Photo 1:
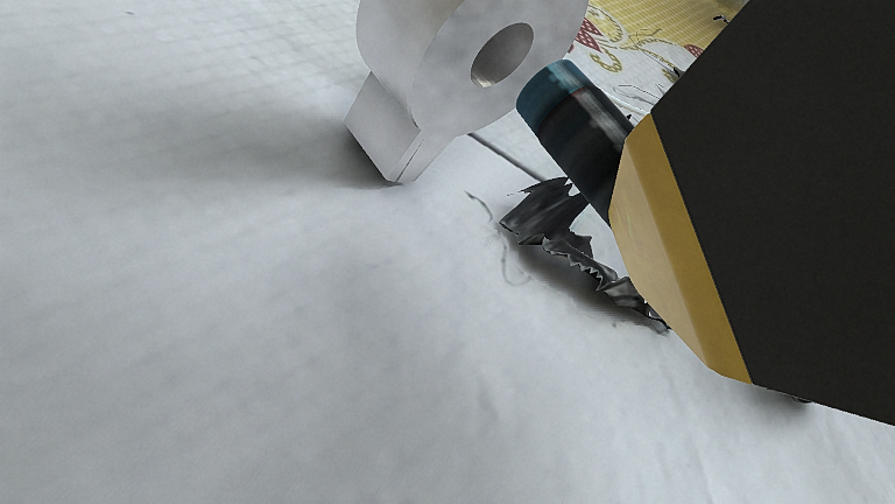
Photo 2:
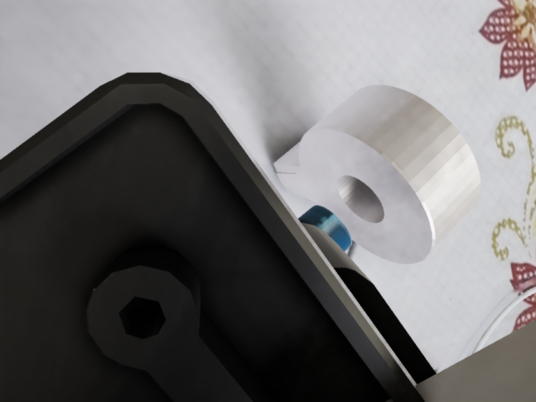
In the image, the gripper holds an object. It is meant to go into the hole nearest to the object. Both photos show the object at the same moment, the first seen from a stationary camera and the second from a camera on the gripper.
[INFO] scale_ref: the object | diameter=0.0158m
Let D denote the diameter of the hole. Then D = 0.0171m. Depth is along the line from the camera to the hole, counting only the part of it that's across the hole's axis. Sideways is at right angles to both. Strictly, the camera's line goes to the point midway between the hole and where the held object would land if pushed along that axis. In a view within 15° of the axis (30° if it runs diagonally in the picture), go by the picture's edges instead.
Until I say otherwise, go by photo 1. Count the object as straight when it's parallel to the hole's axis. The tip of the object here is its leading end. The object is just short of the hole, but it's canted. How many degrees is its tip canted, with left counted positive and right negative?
-2°
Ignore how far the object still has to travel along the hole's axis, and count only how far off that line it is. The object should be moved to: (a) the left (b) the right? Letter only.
a
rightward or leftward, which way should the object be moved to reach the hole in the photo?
leftward
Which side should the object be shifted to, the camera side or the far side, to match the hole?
The far side, 2.6 mm.
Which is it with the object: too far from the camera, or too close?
Too close to the camera, 2.6 mm.
